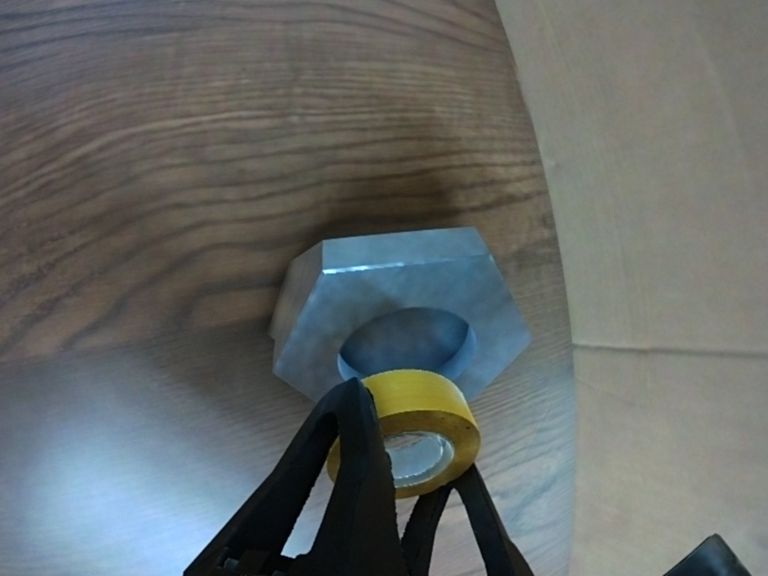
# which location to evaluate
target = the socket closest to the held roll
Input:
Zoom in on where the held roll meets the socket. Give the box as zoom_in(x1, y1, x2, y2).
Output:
zoom_in(210, 200, 560, 550)
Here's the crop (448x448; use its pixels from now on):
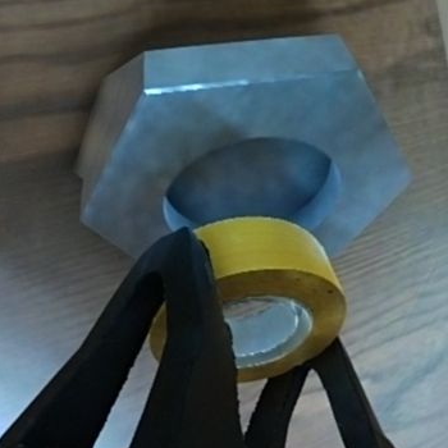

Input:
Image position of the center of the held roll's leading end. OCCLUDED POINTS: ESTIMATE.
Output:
(237, 284)

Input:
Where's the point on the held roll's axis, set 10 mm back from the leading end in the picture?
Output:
(244, 310)

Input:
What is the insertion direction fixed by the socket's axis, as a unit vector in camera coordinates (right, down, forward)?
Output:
[-0.12, -0.64, 0.76]

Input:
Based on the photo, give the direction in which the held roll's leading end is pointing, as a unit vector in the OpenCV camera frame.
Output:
[-0.16, -0.49, 0.86]

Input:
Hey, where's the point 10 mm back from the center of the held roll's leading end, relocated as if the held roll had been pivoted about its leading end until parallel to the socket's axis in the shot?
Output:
(242, 313)

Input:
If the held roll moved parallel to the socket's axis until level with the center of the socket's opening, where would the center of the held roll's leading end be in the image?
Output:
(224, 207)

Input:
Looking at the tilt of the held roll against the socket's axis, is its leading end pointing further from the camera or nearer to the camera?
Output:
Further

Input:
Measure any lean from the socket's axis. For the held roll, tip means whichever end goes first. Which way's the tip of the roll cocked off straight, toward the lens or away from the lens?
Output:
Away

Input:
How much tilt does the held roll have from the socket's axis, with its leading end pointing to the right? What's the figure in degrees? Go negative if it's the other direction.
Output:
-4

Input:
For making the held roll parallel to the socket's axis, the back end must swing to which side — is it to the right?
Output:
No

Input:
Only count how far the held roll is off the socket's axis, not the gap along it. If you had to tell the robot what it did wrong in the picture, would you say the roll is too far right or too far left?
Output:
I'd say it's too far left.
